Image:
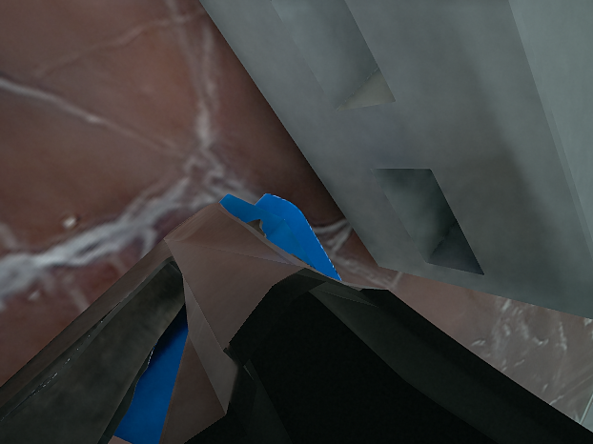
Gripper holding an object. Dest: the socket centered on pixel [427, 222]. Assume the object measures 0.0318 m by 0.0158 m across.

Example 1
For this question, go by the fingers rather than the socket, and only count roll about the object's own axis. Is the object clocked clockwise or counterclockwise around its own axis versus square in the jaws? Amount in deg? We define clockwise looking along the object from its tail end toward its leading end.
clockwise, 14°
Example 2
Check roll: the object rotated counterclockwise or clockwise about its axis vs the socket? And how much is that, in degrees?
clockwise, 15°
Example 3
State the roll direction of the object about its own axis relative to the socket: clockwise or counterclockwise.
clockwise
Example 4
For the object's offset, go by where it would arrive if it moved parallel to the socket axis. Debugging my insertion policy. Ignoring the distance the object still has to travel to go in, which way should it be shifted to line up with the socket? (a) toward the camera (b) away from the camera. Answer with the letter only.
b
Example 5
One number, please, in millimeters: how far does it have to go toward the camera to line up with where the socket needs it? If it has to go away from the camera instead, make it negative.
-13.2 mm
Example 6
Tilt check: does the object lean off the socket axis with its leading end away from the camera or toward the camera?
toward
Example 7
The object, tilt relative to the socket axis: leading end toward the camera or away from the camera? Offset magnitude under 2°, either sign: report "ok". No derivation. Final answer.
toward
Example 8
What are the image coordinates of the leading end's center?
(306, 241)
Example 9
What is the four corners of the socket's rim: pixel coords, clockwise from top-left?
(369, 168), (430, 168), (484, 275), (425, 262)
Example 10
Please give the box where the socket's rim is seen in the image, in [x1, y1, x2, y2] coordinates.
[369, 168, 484, 275]
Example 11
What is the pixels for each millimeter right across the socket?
4.2
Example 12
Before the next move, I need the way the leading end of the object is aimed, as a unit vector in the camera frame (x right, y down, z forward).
[0.63, -0.71, 0.31]
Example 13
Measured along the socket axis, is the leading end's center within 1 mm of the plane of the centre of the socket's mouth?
no
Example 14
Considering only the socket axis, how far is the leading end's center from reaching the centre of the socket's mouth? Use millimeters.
27.9 mm
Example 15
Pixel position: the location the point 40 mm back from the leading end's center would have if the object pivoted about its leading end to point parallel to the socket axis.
(156, 414)
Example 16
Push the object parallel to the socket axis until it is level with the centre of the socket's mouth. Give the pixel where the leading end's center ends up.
(385, 150)
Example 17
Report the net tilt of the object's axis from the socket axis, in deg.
3°
